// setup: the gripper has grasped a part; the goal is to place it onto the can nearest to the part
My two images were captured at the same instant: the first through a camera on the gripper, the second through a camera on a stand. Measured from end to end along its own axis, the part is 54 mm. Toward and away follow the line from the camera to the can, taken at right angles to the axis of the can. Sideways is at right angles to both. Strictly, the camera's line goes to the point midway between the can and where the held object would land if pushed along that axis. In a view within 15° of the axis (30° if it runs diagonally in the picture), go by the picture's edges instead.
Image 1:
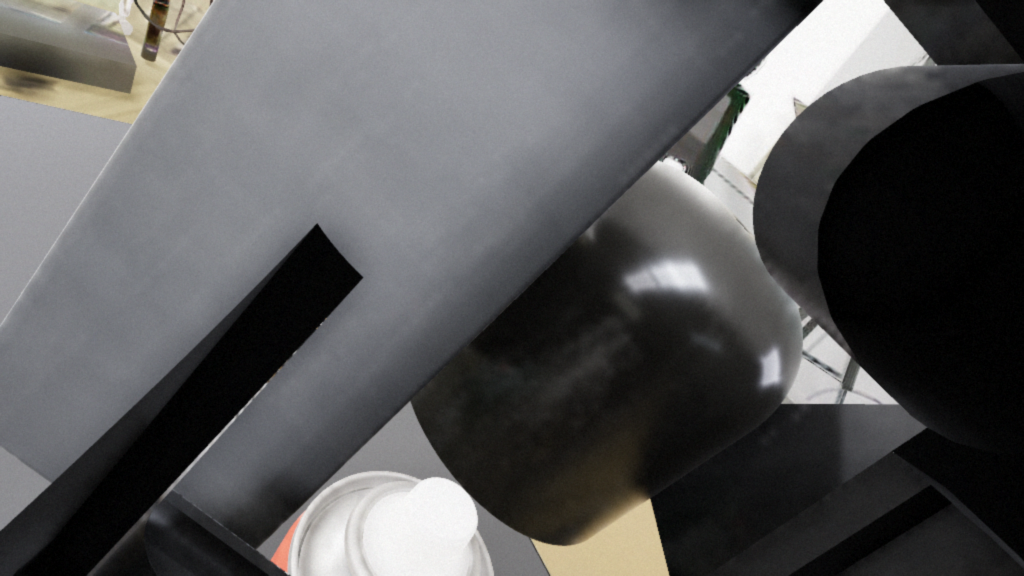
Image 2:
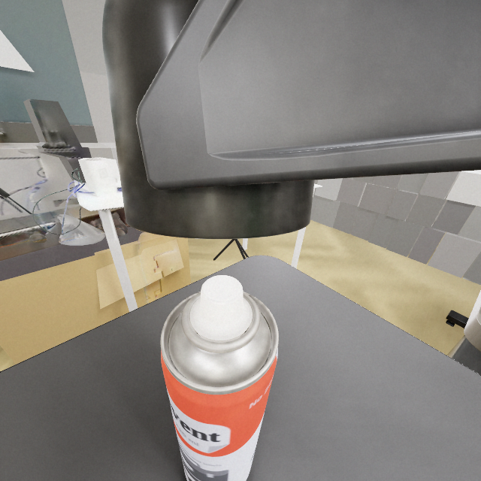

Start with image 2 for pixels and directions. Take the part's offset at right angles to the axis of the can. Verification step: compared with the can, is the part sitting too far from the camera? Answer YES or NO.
NO
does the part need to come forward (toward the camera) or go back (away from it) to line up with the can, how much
back, 1 mm
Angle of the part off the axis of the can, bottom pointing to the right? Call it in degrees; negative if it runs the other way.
1
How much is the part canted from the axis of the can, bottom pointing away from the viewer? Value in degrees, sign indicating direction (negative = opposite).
-12
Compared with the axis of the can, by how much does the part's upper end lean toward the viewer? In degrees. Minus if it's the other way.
-12
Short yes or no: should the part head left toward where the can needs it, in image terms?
No
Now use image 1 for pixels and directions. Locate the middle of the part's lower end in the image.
[512, 412]
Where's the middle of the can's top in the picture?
[446, 508]
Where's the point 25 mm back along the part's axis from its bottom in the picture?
[608, 333]
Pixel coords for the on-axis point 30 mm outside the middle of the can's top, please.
[517, 419]
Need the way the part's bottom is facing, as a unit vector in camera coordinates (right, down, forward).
[-0.67, 0.63, 0.38]
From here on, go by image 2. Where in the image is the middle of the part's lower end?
[221, 215]
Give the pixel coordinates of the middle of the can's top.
[222, 287]
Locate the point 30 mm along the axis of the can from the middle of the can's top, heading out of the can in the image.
[224, 214]
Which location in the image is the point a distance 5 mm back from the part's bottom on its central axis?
[221, 198]
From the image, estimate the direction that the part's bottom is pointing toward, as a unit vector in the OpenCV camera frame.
[-0.02, 0.96, 0.29]
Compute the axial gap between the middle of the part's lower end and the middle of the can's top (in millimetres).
30
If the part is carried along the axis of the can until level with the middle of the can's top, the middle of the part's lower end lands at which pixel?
[220, 289]
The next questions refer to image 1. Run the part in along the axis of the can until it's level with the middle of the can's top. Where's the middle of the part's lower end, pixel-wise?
[441, 502]
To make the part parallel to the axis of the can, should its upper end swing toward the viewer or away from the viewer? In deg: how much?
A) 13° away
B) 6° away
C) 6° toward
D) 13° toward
C
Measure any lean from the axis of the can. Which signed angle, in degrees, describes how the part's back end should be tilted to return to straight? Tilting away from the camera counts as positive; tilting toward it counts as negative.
-6°
